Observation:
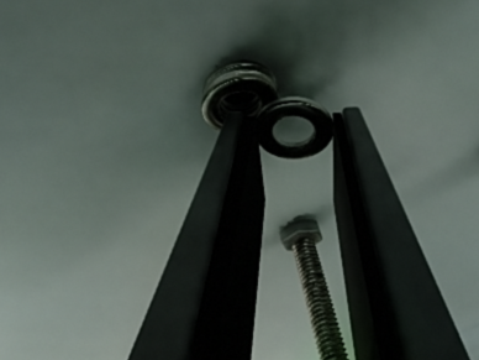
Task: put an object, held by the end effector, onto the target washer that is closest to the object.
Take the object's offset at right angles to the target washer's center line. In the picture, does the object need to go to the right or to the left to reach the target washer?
It needs to go to the left.
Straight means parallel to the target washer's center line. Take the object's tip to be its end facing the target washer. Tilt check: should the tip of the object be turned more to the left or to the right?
left
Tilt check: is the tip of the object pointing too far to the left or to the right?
right
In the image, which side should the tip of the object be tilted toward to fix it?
Left
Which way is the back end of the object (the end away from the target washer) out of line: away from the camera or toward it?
Toward it
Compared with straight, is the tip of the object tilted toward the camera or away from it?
The tip is tilted 8° away from the camera.
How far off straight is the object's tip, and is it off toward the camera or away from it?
8°, away from the camera
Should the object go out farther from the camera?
No
